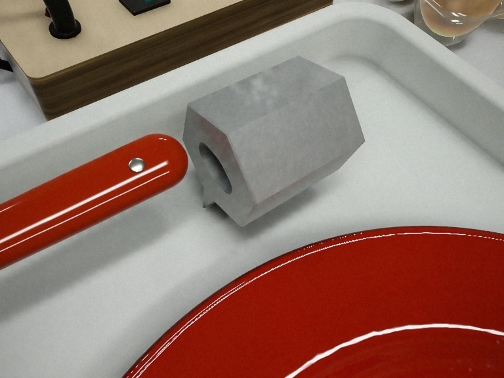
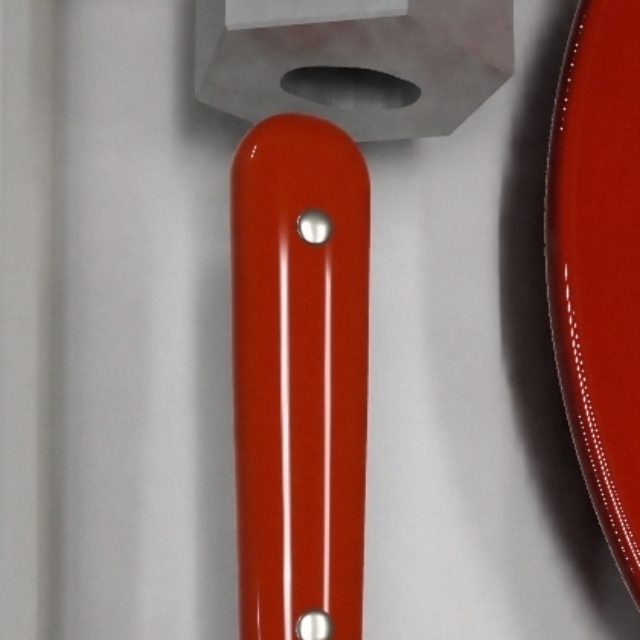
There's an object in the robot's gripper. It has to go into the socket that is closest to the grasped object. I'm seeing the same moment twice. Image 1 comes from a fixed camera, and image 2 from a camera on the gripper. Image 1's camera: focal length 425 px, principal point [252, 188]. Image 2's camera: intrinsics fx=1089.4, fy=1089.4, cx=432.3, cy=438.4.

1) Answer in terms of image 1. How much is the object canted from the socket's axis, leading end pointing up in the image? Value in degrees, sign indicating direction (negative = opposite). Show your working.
Leading end at [184, 149]
50 mm back along its center line: [26, 223]
If it were straight, that would be at [27, 224]
The difference has a component of 1.2 px up in the image
At about 3.67 px/mm, that's 1.2 / 3.67 = 0.3 mm
Its back end leans asin(0.3 / 50) = 0° that way
Answer: 0
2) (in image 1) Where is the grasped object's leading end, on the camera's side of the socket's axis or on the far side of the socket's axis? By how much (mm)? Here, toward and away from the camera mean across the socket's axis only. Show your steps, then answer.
Image 1: leading end at [184, 149], socket at [215, 168]
Image 2: leading end at [301, 115], socket at [351, 89]
Let g be the gap along the axis, d the offset away from image 1's camera, and s the offset downward in image 1
s ≈ -10.0 mm
In image 1 it looks 6.0 mm out along the axis: 0.94 g + 0.34 d + 0.01 s = 6.0
In image 2 it looks -6.7 mm across the axis (right is positive): -0.61 d + 0.79 s = -6.7
Solving: g = 7.2 mm, d = -2.0 mm
Answer: camera's side, 2.0 mm
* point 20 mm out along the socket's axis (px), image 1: [162, 195]
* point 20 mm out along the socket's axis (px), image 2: [352, 227]
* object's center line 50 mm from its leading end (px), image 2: [300, 491]
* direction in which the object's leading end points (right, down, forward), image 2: [-0.01, -0.99, 0.12]
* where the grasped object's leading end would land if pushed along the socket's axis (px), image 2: [301, 63]
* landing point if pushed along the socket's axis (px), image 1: [203, 140]
